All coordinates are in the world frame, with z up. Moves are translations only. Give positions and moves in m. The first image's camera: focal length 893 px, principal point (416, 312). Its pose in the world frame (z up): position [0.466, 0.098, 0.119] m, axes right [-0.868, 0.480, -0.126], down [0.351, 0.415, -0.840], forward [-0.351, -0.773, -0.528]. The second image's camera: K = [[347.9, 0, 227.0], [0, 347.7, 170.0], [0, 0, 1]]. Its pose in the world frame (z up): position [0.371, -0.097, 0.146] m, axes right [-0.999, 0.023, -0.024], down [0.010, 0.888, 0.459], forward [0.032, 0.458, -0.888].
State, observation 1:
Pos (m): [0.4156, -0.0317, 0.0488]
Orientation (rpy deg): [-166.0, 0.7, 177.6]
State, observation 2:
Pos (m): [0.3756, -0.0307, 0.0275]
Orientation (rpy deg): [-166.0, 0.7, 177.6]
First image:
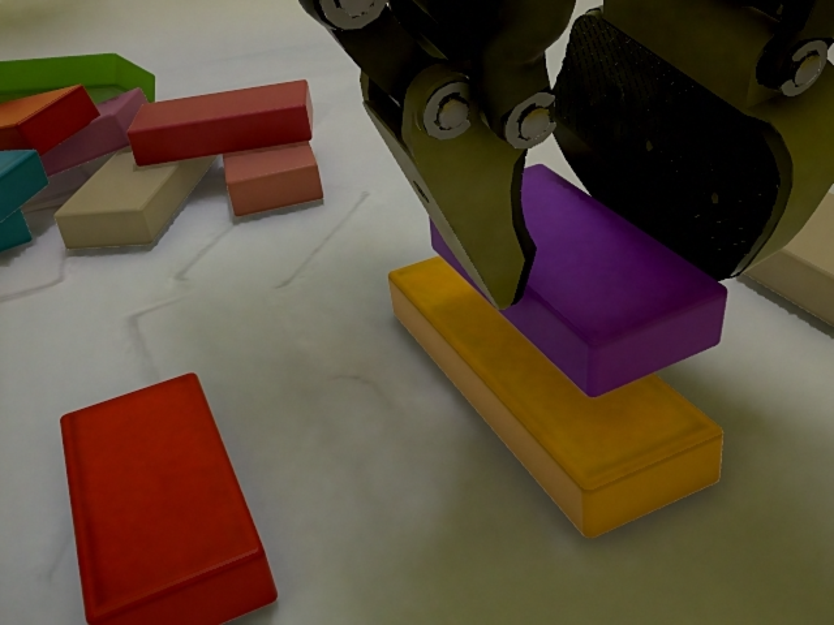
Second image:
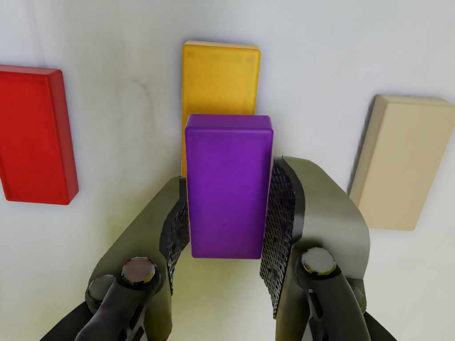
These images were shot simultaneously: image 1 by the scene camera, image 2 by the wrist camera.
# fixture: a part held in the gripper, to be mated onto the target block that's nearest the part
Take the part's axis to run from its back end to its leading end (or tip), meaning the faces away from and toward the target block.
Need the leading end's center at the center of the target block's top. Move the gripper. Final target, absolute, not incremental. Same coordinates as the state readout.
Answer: [0.3810, -0.0364, 0.0160]
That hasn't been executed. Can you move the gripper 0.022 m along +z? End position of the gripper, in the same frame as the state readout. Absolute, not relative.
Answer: [0.3756, -0.0307, 0.0495]
